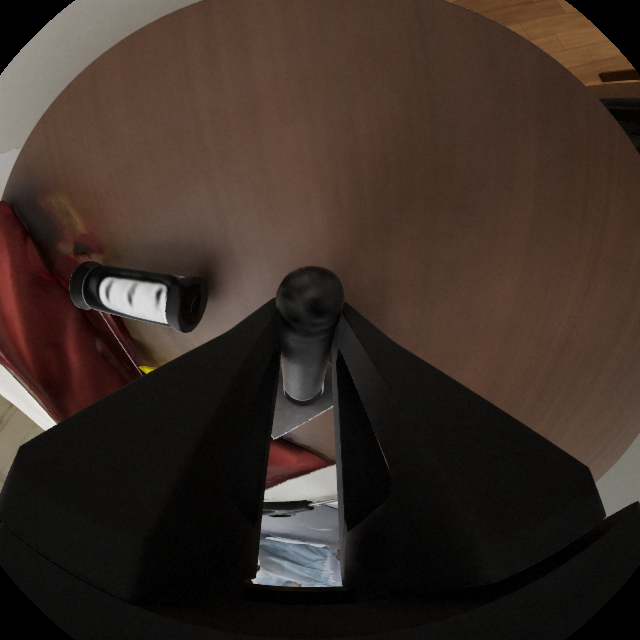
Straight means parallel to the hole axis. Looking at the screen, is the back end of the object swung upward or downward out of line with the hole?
upward
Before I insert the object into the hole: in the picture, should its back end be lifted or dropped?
Dropped
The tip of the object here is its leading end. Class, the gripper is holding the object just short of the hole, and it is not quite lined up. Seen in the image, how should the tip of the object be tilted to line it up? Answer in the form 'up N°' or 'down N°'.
up 14.9°
